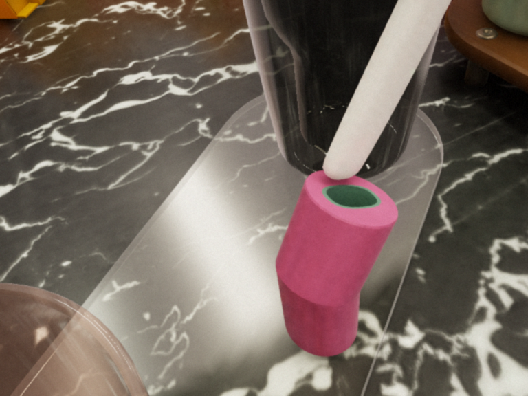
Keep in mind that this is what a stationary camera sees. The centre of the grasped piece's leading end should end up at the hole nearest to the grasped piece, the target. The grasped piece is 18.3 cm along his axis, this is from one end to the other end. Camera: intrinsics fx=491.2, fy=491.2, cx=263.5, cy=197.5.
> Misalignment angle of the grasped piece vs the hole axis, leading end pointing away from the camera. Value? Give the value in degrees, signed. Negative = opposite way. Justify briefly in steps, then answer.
If it were straight, the grasped piece would be seen about 64° from end-on
It's seen about 62° from end-on
Its back end leans 64 - 62 = 2° toward the camera, so its leading end points away from the camera
=> 2
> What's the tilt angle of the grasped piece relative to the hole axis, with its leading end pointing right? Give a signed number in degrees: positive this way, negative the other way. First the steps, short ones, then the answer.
Leading end at [335, 178]
50 mm back along its center line: [417, 15]
If it were straight, that would be at [405, 9]
The difference has a component of 13.4 px right
At about 4.11 px/mm, that's 13.4 / 4.11 = 3.3 mm
Its back end leans asin(3.3 / 50) = 4° that way, so its leading end points left
=> -4
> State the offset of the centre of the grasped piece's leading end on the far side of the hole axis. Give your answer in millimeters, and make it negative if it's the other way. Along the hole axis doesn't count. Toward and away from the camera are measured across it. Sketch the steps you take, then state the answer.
Leading end at [335, 178], hole at [351, 196]
Gap along the axis ≈ 1.5 mm
Pushed straight in, it lands at [334, 182]
Its miss has a component of 6.0 px away from the camera
Scale that way ≈ 1.52 px/mm
Offset = 6.0 / 1.52 = 3.9 mm
=> 3.9
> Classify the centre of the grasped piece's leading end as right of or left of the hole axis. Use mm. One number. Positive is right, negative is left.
-6.4
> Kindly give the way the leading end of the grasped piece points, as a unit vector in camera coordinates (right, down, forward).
[-0.31, 0.77, 0.55]
